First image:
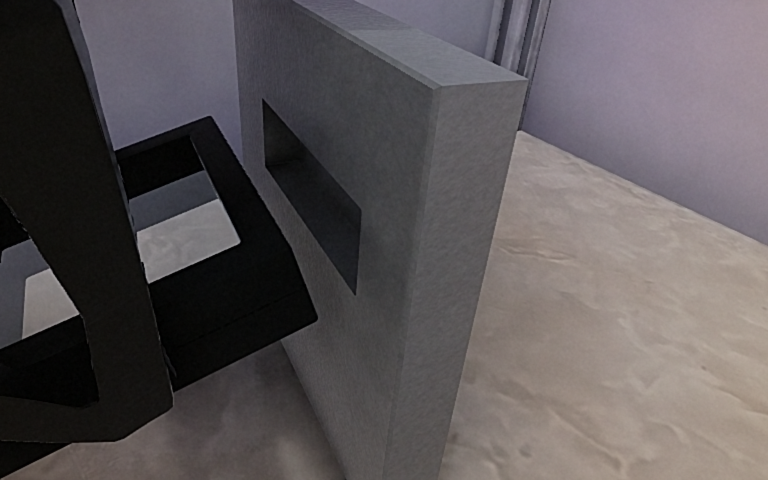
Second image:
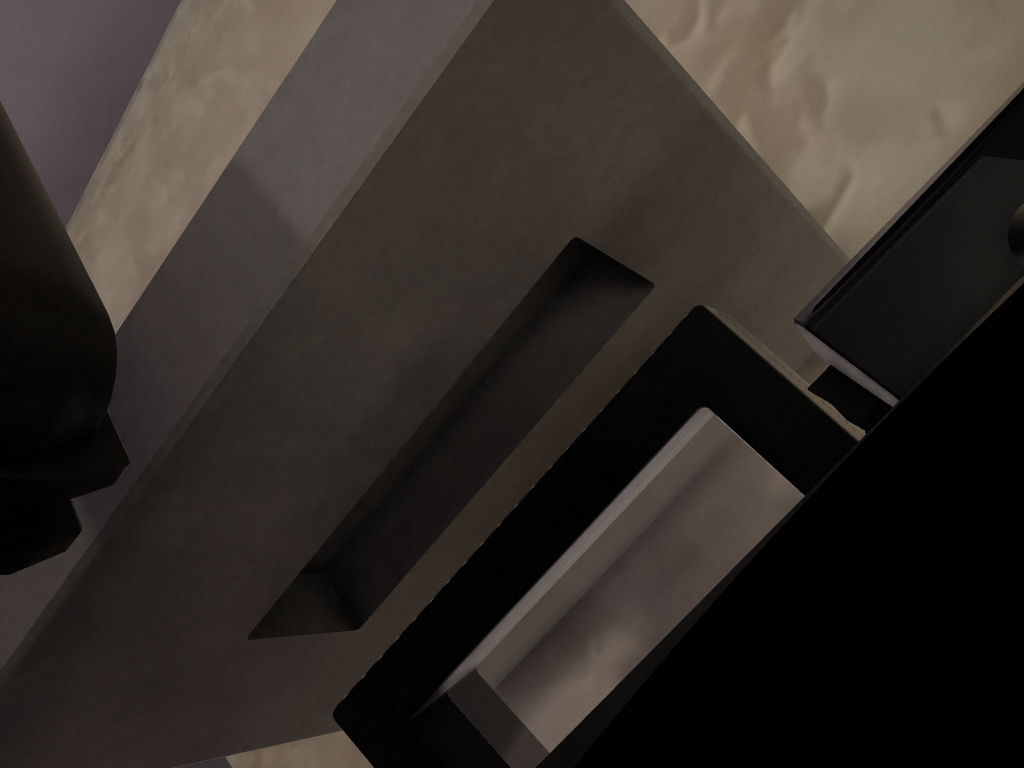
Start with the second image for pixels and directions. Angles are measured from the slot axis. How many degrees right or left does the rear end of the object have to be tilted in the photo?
6.6° left.
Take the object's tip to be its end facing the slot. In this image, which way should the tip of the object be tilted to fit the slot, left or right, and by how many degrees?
Right, 6.6 degrees
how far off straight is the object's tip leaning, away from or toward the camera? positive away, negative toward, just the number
-15.3°
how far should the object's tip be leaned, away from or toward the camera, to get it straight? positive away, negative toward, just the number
+15.3°
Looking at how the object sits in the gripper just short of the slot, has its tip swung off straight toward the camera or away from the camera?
Its tip has swung 15.3° toward the camera.
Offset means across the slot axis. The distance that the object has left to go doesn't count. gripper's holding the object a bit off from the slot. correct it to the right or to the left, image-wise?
to the left
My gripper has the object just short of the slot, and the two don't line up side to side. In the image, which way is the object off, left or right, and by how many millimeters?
Right, 4.4 mm
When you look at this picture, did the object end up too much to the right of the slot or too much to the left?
right
